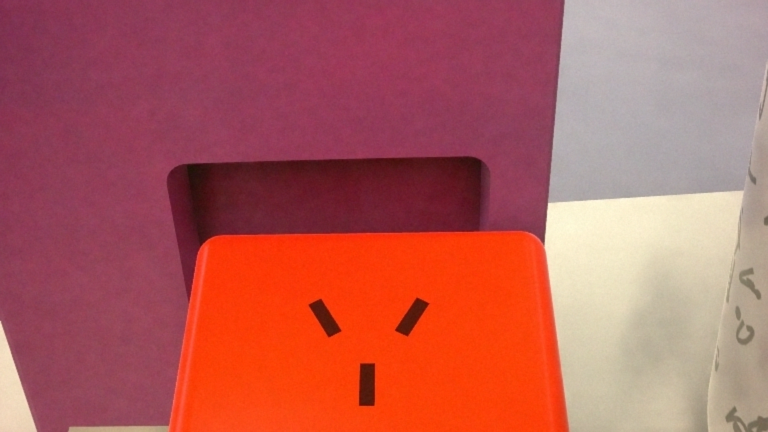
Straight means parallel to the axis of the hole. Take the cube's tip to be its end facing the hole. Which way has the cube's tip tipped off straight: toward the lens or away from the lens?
Toward the lens, by 17.7°.

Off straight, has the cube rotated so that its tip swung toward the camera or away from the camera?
Toward the camera

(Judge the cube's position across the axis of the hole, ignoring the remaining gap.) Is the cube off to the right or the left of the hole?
It's off to the right.

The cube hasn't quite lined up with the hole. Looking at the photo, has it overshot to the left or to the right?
It has overshot to the right.
